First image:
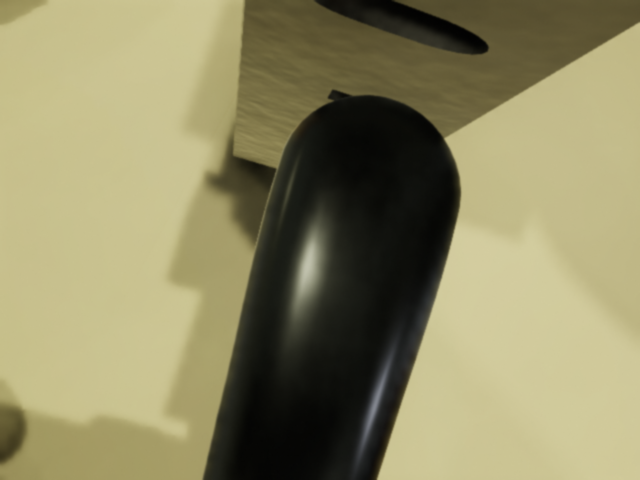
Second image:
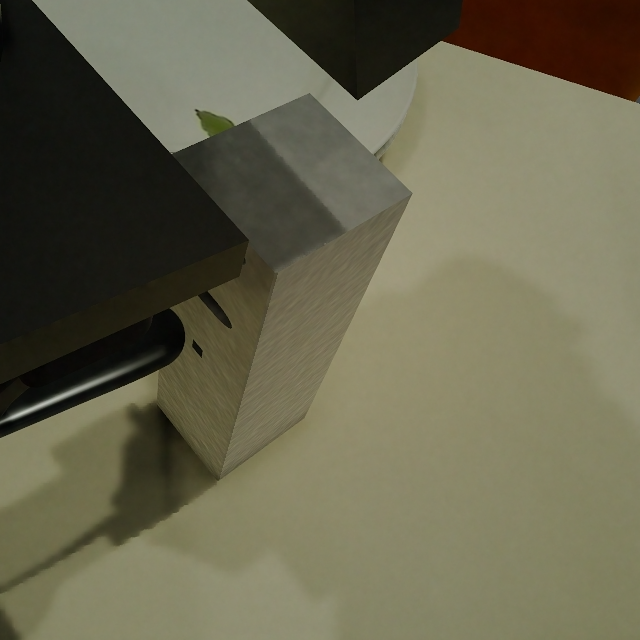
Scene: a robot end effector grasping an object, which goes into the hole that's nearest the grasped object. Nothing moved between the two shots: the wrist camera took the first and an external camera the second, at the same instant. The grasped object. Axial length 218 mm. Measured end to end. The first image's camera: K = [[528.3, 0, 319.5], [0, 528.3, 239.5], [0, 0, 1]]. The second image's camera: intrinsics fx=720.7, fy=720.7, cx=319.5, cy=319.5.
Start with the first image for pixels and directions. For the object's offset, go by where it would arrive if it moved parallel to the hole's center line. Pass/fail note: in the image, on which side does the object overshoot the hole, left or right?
Right

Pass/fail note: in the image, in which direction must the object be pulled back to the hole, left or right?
Left

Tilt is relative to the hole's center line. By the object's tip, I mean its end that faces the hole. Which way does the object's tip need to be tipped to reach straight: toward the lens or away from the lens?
Toward the lens, by 5°.

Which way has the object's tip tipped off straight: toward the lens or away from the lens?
Away from the lens, by 5°.

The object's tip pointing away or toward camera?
away
